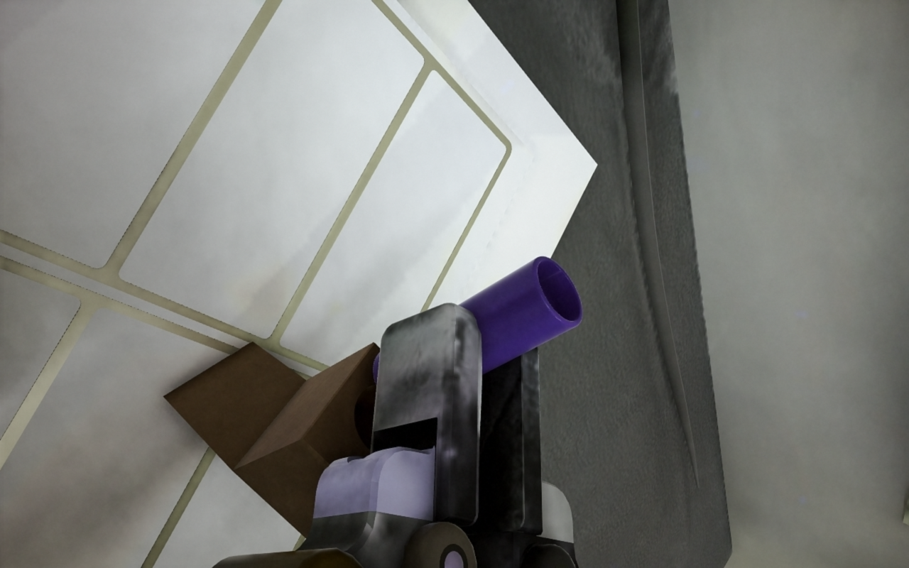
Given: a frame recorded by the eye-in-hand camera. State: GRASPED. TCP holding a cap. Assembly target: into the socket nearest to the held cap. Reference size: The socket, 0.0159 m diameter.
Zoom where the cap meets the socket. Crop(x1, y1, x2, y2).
crop(340, 240, 610, 510)
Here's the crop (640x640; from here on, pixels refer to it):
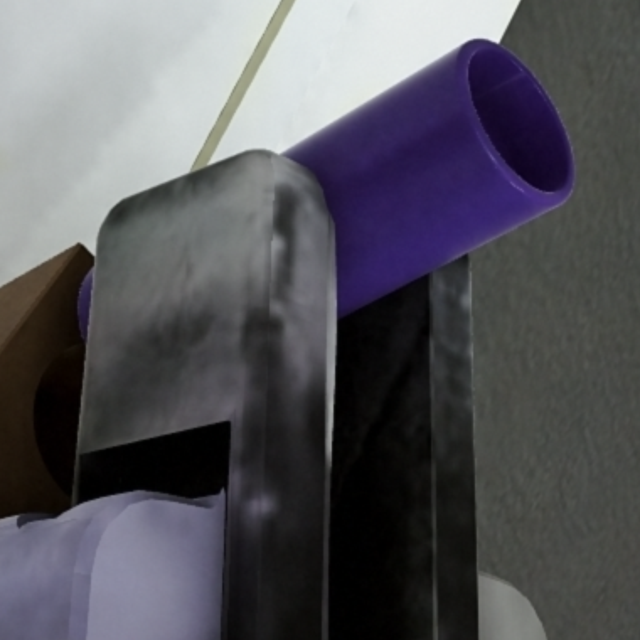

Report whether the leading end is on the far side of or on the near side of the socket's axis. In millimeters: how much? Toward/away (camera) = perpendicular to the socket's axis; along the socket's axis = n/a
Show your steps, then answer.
Leading end at [138, 331], socket at [106, 427]
Gap along the axis ≈ 3.8 mm
Pushed straight in, it lands at [113, 343]
Its miss has a component of 39.0 px to the far side
Scale that way ≈ 8.4 px/mm
Offset = 39.0 / 8.4 = 4.6 mm
Answer: far side, 4.6 mm

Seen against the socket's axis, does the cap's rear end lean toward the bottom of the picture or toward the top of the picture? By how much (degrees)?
up, 3°

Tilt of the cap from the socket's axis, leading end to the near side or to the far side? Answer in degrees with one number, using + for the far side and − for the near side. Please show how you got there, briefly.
If it were straight, the cap would be seen about 42° from end-on
It's seen about 48° from end-on
Its rear end leans 48 - 42 = 6° to the far side, so its leading end points to the near side
Answer: -6

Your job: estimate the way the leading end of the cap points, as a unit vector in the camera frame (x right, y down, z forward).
[-0.71, 0.45, 0.54]

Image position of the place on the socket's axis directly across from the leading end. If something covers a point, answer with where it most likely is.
[132, 416]
